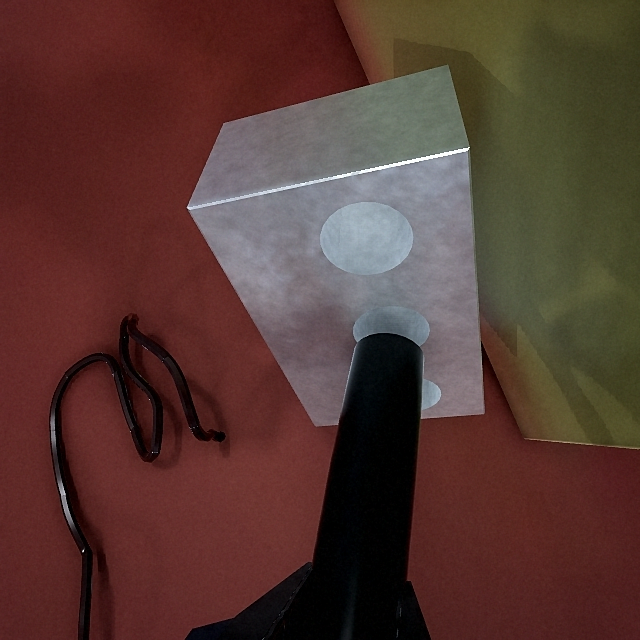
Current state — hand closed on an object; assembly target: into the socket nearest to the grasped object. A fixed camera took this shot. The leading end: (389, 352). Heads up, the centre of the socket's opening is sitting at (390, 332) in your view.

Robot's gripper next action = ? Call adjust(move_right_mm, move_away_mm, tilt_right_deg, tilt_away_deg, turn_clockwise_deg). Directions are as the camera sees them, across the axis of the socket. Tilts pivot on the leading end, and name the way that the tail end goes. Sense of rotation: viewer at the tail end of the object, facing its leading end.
adjust(0.7, -3.0, 7, -2, 0)

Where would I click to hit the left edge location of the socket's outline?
(352, 332)

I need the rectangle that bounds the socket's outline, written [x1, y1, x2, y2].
[352, 306, 429, 354]

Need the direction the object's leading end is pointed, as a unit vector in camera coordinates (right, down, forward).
[0.20, -0.77, 0.60]

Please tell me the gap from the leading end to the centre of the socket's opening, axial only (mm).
5 mm

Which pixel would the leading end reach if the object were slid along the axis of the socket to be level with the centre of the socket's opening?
(388, 338)

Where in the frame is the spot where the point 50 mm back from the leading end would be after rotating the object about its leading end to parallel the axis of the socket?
(394, 539)
